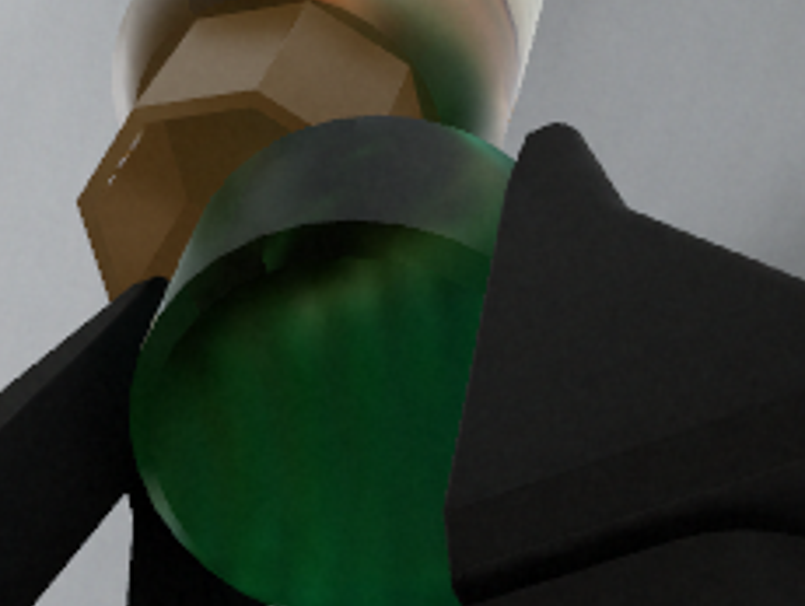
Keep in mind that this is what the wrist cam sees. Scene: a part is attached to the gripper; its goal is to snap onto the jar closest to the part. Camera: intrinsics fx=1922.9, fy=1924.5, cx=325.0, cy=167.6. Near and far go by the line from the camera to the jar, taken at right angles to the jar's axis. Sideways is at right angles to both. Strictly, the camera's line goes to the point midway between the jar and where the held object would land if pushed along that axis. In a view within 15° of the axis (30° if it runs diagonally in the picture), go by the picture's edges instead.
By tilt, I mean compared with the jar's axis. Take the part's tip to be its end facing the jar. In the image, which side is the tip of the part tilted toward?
Left
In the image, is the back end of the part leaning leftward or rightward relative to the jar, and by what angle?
Rightward, 2°
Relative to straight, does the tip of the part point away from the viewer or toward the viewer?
away
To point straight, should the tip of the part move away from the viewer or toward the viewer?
toward
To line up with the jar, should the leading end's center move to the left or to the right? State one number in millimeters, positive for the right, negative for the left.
-12.9
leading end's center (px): [385, 304]
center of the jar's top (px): [235, 240]
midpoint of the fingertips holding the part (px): [378, 267]
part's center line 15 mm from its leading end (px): [365, 393]
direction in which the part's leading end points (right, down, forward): [0.12, -0.35, 0.93]
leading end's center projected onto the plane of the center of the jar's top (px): [395, 274]
